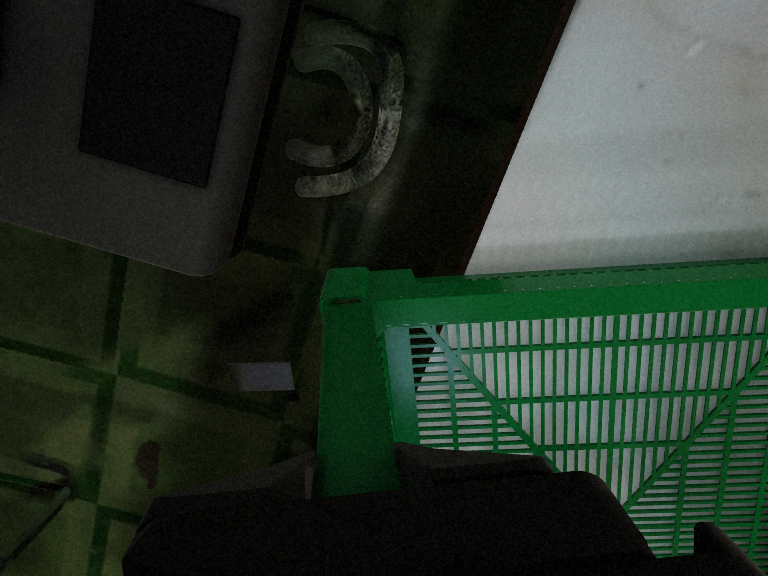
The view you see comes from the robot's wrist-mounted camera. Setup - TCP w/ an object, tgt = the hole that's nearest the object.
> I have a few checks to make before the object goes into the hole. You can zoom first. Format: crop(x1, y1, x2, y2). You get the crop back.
crop(260, 280, 410, 430)
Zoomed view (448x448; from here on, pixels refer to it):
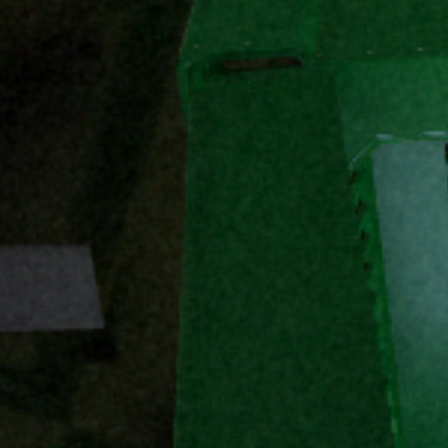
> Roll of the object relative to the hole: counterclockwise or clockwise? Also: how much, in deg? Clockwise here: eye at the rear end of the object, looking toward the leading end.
clockwise, 2°
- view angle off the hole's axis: 32°
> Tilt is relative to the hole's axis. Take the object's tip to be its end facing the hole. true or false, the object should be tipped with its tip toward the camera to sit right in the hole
true
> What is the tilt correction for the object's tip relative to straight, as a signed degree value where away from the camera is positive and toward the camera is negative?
-16°
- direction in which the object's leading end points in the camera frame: [-0.06, -0.25, 0.97]
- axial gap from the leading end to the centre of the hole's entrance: 4.9 mm
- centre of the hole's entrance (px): (250, 110)
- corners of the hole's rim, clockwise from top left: (184, 63), (302, 56), (315, 156), (200, 162)
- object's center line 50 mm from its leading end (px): (272, 253)
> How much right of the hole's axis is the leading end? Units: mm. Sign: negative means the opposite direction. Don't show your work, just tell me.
+2.3
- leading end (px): (264, 125)
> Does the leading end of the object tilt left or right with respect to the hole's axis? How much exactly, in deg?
left, 4°
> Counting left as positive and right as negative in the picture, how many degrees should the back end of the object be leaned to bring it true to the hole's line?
4°
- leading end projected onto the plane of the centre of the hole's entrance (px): (268, 106)
